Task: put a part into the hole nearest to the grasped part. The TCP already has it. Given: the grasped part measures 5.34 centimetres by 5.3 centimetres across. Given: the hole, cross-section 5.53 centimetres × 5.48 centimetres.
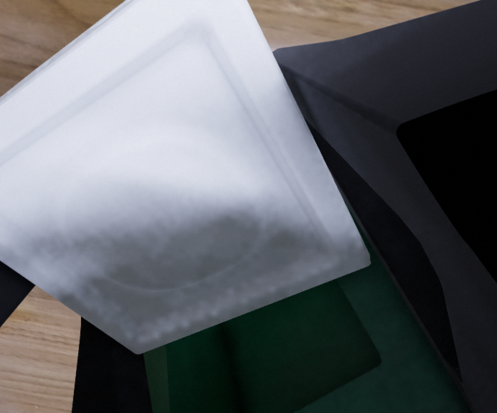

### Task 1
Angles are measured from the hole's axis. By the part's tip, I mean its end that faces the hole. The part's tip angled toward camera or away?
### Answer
away
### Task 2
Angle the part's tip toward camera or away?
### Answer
toward
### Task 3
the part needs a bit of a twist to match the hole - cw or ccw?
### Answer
ccw
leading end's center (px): (234, 228)
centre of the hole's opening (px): (238, 314)
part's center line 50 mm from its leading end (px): (97, 51)
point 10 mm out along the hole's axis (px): (213, 300)
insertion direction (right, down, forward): [0.65, 0.53, 0.54]
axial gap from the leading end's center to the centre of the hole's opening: 15 mm
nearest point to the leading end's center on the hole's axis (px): (199, 292)
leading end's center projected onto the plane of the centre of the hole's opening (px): (268, 255)
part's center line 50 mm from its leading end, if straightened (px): (58, 89)
